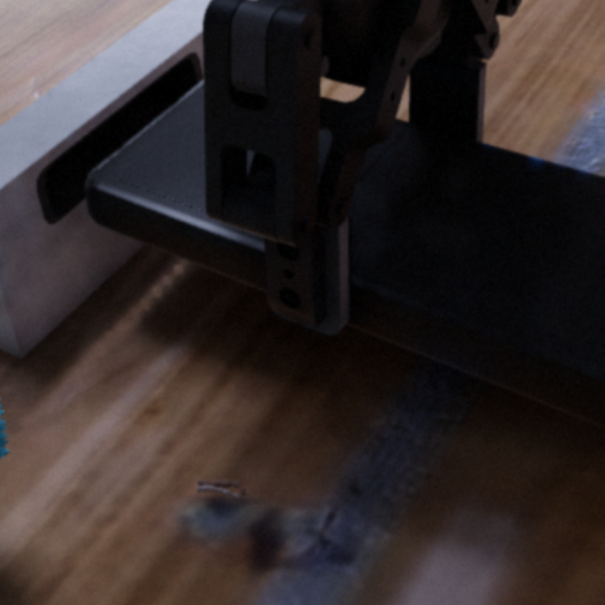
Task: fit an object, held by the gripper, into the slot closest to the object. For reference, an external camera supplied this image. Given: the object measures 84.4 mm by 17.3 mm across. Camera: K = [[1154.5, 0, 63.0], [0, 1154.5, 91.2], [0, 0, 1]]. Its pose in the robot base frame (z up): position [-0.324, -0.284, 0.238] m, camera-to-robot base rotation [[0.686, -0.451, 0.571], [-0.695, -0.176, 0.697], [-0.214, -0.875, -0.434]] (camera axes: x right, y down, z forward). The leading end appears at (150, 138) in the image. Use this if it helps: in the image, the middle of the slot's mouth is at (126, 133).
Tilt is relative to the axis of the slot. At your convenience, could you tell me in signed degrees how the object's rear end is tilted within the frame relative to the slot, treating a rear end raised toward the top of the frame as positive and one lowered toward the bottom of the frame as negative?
-6°

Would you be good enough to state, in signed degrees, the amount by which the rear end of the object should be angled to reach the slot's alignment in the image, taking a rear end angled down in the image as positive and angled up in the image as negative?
-6°

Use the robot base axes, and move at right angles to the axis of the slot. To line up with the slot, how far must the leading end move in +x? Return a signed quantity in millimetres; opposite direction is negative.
-0.3

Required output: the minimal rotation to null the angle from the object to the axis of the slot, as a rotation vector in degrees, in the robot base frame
[-8, -1, -1]

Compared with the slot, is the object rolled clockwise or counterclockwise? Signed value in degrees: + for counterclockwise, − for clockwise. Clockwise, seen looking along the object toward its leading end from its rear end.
-1

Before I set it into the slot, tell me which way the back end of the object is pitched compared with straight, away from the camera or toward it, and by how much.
Away from the camera by 5°

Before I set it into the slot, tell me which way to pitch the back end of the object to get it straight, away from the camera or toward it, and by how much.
Toward the camera by 5°

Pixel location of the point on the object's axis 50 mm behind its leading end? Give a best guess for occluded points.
(278, 181)

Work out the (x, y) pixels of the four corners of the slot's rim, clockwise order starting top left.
(41, 172), (191, 53), (200, 98), (54, 222)

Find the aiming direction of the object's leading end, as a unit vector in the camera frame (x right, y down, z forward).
[-0.77, -0.25, 0.58]

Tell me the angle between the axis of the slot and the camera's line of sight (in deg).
53°

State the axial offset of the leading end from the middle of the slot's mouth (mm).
10.1 mm

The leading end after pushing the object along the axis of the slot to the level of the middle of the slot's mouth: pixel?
(127, 133)

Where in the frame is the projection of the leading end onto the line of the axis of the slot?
(149, 137)

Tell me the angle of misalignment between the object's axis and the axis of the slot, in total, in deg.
8°
